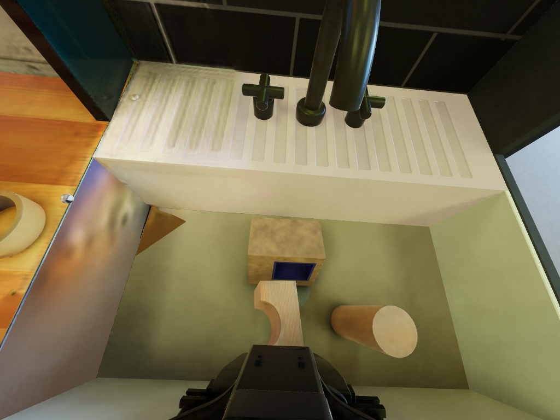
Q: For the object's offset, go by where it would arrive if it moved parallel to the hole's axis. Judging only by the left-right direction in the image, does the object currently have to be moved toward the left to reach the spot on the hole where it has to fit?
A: No

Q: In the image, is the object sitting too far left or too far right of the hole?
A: Left

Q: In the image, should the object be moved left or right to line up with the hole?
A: Right

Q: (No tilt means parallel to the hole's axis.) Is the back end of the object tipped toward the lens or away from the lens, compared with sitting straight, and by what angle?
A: Away from the lens, 8°

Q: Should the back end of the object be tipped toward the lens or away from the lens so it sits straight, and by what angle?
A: Toward the lens, 8°

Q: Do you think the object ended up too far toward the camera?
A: Yes

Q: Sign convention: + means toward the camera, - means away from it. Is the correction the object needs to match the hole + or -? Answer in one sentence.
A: The correction is -.

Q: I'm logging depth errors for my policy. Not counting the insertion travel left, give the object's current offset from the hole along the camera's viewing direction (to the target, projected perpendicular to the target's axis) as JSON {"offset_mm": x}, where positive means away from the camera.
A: {"offset_mm": -4.9}

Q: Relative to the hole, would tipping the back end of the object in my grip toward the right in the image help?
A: No
